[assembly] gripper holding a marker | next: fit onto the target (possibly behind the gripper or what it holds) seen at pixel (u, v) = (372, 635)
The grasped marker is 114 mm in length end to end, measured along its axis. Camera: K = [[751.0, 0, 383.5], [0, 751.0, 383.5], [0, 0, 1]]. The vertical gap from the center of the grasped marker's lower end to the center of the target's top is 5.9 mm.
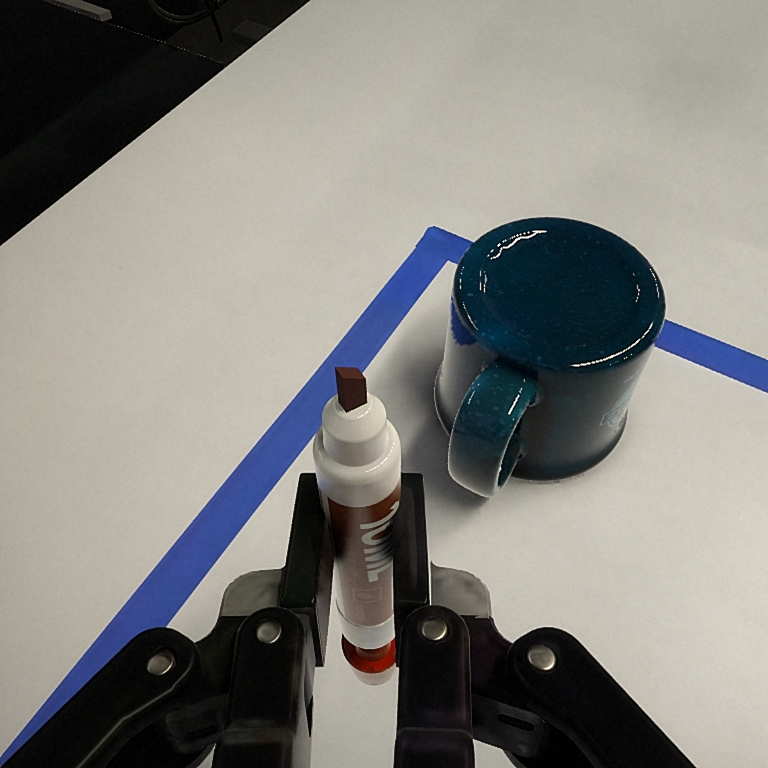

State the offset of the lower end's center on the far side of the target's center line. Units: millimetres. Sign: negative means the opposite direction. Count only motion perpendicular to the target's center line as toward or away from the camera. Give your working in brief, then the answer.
Lower end at (370, 618), target at (372, 635)
Gap along the axis ≈ 5.9 mm
Pushed straight on, it lands at (370, 625)
Its miss has a component of 9.9 px away from the camera
Scale that way ≈ 3.39 px/mm
Offset = 9.9 / 3.39 = 2.9 mm
Final answer: 2.9

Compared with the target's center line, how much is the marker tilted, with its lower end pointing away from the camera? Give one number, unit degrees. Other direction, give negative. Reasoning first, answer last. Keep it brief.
If it were straight, the marker would be seen about 19° from end-on
It's seen about 21° from end-on
Its back end leans 21 - 19 = 2° away from the camera, so its lower end points towards the camera
Final answer: -2

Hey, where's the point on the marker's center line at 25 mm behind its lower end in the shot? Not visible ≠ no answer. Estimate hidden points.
(367, 582)

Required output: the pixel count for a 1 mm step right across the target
3.4

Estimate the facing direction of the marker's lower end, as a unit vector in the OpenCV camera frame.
[0.02, 0.62, 0.78]

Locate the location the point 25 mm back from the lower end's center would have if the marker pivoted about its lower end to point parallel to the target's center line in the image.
(367, 586)
